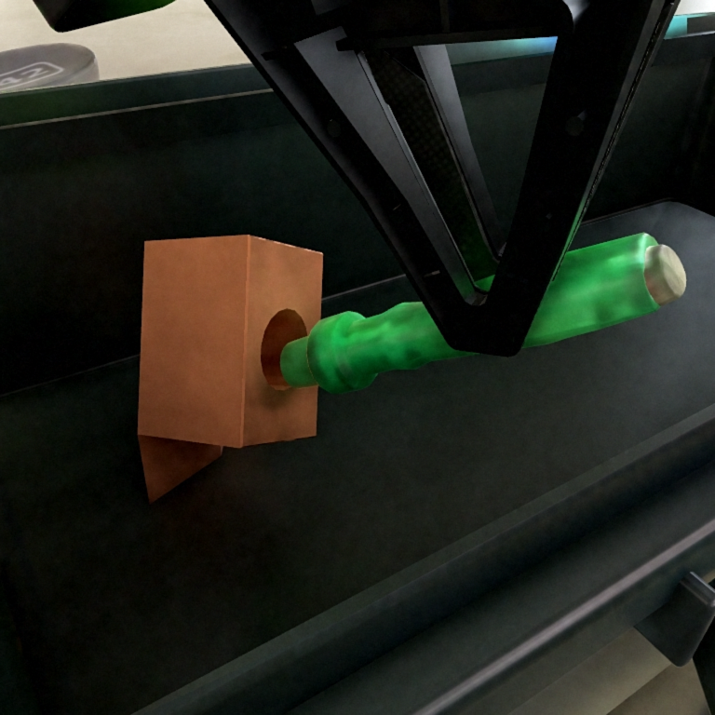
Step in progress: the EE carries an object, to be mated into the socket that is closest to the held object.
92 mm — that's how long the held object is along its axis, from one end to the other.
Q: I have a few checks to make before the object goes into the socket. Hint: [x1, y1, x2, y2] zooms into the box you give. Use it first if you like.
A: [190, 200, 510, 520]
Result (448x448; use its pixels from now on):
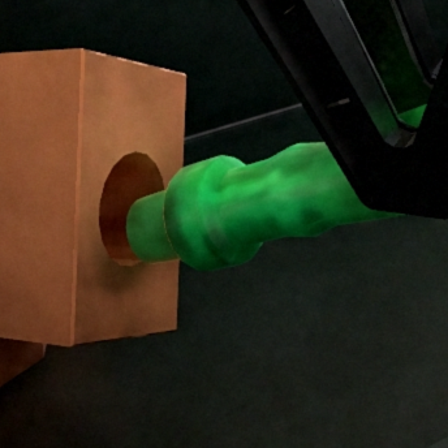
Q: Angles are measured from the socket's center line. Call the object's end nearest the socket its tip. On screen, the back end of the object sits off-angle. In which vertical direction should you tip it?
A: Down
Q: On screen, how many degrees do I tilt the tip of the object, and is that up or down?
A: 14°, up
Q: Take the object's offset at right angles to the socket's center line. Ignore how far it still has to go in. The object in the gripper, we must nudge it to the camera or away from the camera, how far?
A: To the camera, 2.2 mm.
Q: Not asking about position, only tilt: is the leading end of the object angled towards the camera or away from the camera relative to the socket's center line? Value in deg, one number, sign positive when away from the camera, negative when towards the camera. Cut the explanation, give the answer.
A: 9
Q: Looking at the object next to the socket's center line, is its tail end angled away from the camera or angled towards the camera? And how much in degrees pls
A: Towards, 9°
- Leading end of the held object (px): (146,231)
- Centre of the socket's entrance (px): (133,208)
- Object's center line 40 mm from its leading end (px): (330,180)
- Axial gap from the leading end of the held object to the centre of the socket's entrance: 1.5 mm
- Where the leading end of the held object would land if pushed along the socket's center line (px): (139,230)
